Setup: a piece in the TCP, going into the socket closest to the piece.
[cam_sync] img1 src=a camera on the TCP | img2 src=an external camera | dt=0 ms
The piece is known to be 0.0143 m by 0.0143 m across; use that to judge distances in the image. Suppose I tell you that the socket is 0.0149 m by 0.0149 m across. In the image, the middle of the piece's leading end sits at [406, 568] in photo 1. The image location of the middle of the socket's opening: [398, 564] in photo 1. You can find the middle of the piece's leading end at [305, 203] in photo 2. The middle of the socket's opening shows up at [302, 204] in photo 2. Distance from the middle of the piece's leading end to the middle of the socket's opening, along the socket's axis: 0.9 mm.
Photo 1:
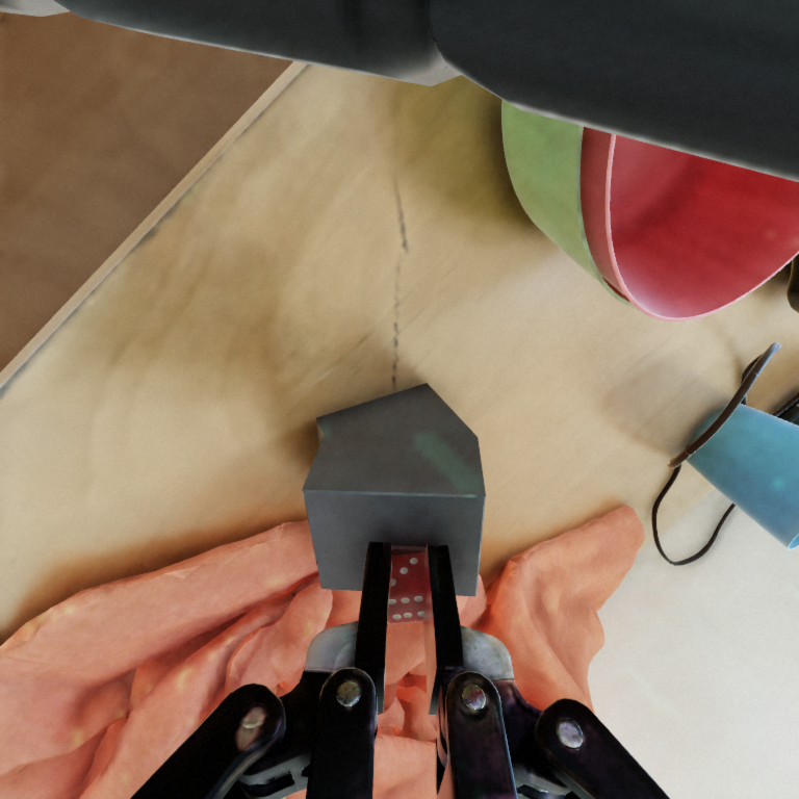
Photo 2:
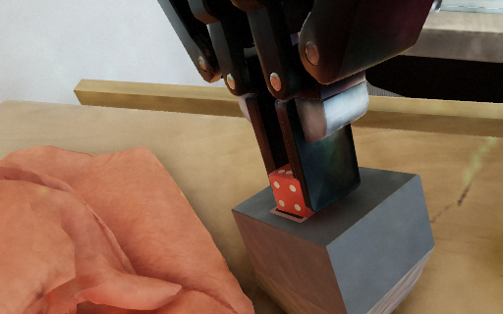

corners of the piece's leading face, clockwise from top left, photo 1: [381, 556], [425, 551], [430, 580], [388, 585]
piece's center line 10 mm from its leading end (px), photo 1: [406, 595]
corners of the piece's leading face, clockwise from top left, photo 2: [277, 210], [302, 190], [334, 197], [308, 219]
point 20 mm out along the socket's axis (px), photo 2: [285, 153]
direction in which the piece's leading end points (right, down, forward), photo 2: [0.26, 0.90, 0.35]
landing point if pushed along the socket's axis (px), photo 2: [306, 206]
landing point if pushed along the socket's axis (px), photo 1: [406, 566]
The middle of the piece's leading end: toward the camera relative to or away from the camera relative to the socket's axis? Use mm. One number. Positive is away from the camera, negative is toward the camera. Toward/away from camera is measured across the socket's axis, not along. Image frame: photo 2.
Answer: -2.4
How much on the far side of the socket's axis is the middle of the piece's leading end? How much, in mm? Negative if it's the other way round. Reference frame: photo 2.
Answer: -2.4
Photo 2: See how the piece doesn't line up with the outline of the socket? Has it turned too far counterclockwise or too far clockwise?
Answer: counterclockwise
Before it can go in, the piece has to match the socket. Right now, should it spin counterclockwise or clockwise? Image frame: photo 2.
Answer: clockwise
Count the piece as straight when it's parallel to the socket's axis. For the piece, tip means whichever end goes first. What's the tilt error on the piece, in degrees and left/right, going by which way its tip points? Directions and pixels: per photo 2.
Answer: 3° left
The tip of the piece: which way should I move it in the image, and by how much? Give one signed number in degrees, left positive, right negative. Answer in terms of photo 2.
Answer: -3°
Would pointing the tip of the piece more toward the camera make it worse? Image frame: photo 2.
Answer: No
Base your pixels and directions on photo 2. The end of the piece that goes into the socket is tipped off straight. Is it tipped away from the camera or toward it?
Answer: away
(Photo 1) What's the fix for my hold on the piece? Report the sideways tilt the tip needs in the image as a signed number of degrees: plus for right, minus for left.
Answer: 5°
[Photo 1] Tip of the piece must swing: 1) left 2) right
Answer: 2
